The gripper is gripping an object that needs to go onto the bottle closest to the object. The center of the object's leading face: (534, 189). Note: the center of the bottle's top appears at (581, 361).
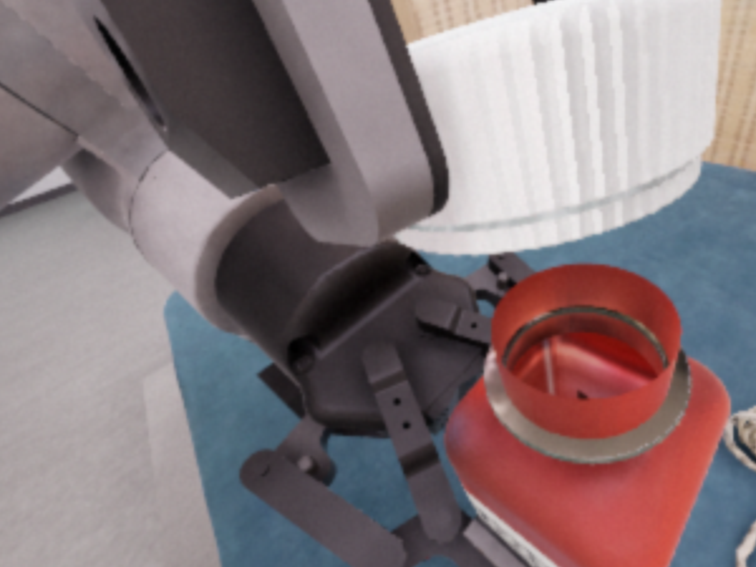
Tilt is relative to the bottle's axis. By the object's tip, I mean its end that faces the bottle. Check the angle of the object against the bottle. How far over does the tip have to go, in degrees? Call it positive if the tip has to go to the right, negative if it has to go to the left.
-4°
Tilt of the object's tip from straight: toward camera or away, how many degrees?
Toward, 10°
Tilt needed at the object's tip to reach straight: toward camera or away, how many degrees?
Away, 10°
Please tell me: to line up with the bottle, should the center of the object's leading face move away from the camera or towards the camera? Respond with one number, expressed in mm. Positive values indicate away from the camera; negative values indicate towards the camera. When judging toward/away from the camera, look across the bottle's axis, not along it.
4
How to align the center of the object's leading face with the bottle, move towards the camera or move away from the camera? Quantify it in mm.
Away, 4 mm
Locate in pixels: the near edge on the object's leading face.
(524, 253)
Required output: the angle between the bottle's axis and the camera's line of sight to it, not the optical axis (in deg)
38 deg
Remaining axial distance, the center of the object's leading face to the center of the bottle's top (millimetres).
43 mm
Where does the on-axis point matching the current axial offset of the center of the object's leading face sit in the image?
(577, 171)
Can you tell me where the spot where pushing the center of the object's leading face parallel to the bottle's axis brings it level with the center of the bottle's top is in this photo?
(554, 378)
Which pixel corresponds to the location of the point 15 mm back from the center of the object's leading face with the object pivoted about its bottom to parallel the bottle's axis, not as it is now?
(520, 59)
